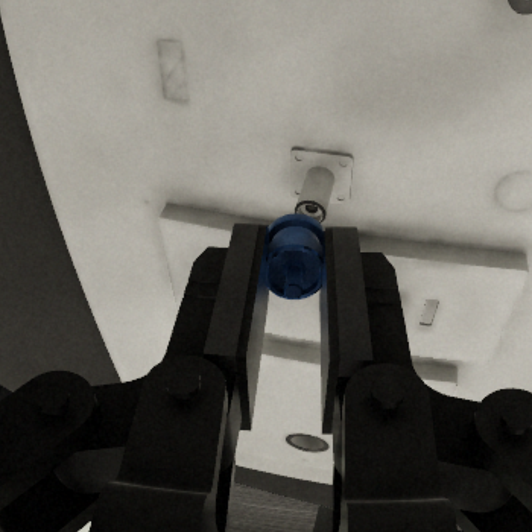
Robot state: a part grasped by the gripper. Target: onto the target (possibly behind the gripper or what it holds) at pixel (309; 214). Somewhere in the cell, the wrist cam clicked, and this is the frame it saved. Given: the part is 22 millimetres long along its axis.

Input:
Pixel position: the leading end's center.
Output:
[295, 240]
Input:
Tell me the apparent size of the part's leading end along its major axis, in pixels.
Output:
63 px
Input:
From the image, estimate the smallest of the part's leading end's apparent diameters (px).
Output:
55 px
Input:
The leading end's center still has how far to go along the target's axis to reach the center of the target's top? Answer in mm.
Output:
17.8 mm
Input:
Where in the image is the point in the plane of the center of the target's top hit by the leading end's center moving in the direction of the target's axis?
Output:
[310, 192]
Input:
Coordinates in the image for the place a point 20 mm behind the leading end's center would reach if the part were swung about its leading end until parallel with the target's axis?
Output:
[274, 308]
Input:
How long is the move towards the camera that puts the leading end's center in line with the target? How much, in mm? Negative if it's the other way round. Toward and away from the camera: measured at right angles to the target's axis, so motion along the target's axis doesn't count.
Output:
-7.4
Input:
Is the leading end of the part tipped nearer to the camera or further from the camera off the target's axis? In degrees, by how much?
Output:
Further, 20°
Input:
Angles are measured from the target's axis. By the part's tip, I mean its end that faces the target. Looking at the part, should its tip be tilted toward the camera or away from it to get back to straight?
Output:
toward
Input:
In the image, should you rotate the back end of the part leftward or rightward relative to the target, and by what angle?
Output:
Leftward, 6°
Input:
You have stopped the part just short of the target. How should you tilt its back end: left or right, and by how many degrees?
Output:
Left, 6°
